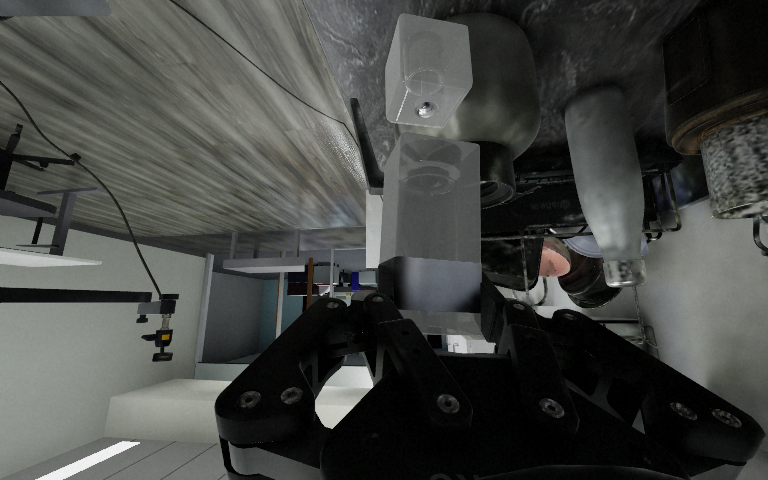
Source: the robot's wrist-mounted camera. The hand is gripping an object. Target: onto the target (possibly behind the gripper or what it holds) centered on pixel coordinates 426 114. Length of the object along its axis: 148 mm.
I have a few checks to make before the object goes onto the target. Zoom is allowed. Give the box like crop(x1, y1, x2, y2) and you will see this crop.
crop(350, 60, 530, 240)
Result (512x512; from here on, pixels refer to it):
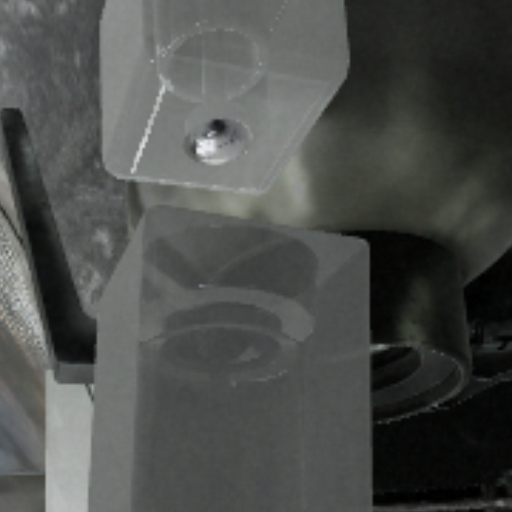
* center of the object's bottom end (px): (222, 273)
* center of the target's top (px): (218, 153)
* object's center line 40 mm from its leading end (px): (217, 448)
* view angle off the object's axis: 63 deg
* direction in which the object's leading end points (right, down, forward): [0.05, -0.98, 0.19]
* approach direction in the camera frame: [-0.01, -0.98, 0.22]
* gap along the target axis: 33.9 mm
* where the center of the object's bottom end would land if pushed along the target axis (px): (215, 138)
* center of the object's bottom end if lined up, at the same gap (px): (224, 285)
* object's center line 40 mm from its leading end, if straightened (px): (231, 447)

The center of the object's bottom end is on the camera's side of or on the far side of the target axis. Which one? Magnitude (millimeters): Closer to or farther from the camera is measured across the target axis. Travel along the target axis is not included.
camera's side, 5.4 mm

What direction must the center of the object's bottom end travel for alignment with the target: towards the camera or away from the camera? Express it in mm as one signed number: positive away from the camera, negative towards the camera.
5.4

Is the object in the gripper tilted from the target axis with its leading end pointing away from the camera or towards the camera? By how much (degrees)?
towards, 1 deg

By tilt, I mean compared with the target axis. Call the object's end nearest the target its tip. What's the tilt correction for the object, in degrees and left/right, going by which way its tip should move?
4° left

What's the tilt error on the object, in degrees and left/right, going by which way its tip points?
4° right

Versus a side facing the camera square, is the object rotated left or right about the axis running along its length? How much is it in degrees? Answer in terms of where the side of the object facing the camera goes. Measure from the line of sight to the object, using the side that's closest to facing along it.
right, 20 deg
